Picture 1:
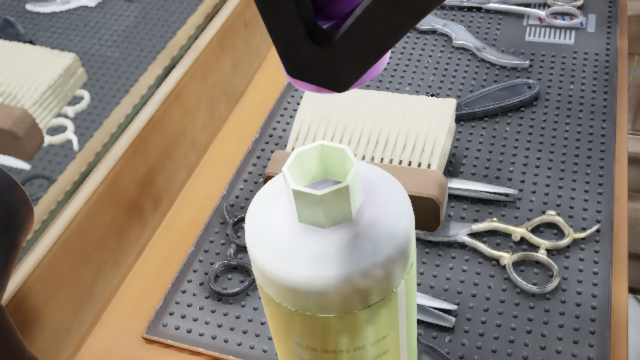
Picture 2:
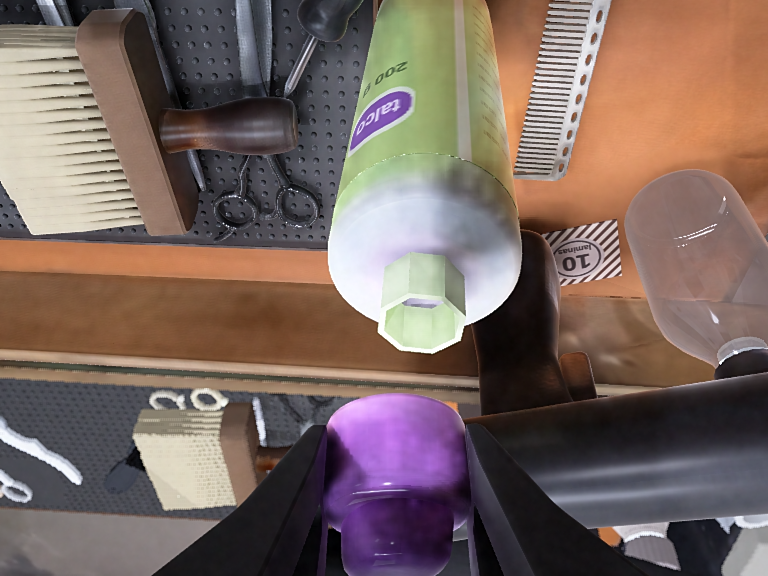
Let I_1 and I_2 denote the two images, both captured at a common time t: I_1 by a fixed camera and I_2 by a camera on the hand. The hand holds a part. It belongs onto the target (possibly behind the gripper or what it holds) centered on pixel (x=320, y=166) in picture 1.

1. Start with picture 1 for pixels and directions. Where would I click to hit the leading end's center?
(337, 59)
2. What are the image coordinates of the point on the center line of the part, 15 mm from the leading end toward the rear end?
(325, 9)
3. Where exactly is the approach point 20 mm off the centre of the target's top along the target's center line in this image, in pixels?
(312, 111)
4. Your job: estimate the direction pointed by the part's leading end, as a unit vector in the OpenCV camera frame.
[0.20, 0.66, 0.73]
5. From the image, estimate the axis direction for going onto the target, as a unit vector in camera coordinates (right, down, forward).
[0.11, 0.71, 0.70]
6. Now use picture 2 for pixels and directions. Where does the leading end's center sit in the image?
(395, 427)
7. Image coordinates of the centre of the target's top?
(421, 324)
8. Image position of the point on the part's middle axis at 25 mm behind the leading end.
(398, 558)
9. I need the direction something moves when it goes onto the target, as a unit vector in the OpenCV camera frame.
[0.07, -0.69, 0.72]
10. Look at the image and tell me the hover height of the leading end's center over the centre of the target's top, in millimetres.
34.4 mm
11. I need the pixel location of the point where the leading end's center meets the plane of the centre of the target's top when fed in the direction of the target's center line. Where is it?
(403, 304)
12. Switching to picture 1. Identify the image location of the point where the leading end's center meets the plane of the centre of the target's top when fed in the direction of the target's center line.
(347, 159)
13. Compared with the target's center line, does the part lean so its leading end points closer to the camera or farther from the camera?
Farther
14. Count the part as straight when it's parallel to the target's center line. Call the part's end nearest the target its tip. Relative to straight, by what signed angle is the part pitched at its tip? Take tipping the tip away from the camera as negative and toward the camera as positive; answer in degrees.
-3°
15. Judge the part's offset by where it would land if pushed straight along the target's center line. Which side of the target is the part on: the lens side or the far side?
the far side
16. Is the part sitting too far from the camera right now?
Yes
